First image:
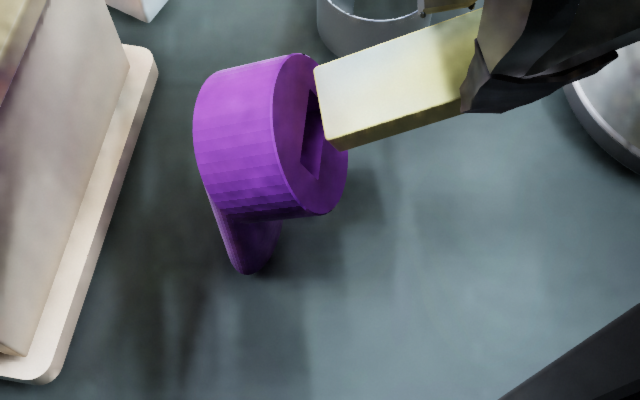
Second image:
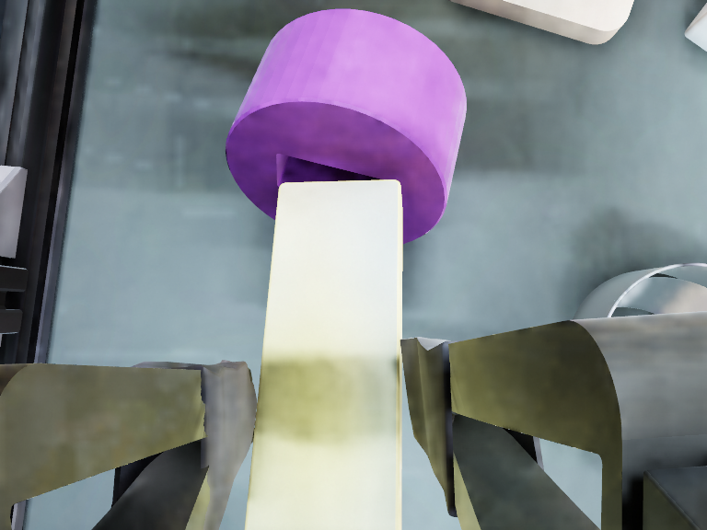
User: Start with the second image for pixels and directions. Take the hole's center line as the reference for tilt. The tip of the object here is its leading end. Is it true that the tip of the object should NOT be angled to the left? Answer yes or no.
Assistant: yes

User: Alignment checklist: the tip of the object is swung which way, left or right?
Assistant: left

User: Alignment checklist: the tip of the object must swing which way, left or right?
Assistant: right

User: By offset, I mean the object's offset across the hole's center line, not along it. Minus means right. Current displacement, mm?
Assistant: -2.4 mm

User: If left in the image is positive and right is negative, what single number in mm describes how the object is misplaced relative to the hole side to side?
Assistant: -2.4 mm

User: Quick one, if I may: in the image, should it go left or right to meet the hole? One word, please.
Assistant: left

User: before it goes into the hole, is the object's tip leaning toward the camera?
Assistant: yes

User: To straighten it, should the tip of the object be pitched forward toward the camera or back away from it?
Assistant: The tip should be pitched back away from the camera.

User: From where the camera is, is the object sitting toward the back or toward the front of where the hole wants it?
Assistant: front

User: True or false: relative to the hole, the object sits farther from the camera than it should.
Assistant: False

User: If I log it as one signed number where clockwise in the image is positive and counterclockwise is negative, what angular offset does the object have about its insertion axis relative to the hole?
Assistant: -10°

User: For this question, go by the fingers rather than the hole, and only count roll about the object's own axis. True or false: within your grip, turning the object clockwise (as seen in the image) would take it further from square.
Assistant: False

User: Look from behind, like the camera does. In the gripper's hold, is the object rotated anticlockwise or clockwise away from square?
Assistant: It's rotated anticlockwise by 5 degrees.

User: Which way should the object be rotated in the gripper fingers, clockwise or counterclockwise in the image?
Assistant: Clockwise
